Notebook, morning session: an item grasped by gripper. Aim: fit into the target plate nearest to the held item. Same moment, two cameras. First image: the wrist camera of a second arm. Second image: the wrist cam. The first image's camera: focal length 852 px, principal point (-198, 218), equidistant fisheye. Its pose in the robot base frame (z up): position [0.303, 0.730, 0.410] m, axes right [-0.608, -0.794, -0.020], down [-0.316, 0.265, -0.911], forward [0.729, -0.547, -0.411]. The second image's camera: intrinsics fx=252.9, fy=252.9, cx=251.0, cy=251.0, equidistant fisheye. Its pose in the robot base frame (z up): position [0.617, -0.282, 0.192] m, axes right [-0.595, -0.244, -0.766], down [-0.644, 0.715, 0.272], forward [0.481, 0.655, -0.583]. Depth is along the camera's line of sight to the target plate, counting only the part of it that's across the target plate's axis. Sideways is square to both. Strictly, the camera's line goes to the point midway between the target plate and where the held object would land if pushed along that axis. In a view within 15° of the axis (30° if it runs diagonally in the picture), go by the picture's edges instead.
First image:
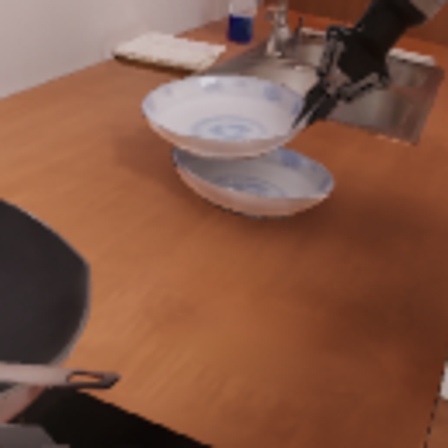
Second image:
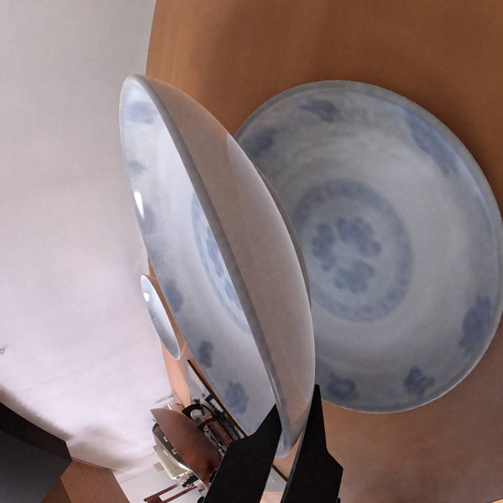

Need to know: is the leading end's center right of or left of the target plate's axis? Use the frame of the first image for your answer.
left

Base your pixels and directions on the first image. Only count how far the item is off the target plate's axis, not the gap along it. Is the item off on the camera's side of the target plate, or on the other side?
the other side

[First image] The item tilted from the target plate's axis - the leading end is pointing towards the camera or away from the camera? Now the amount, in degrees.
7° away
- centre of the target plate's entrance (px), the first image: (253, 164)
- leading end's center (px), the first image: (226, 137)
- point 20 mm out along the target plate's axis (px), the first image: (255, 148)
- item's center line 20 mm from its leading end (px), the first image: (226, 121)
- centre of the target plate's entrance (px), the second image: (310, 273)
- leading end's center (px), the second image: (234, 254)
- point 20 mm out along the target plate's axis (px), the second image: (286, 286)
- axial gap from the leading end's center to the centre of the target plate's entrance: 24.3 mm
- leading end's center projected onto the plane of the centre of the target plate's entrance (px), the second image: (265, 244)
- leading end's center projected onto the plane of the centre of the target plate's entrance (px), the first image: (223, 157)

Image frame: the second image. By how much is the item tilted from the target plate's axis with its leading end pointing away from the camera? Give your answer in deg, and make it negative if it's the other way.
-10

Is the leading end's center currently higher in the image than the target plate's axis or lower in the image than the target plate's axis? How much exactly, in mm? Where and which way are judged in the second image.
26.4 mm higher

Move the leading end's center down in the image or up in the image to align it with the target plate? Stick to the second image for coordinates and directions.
down
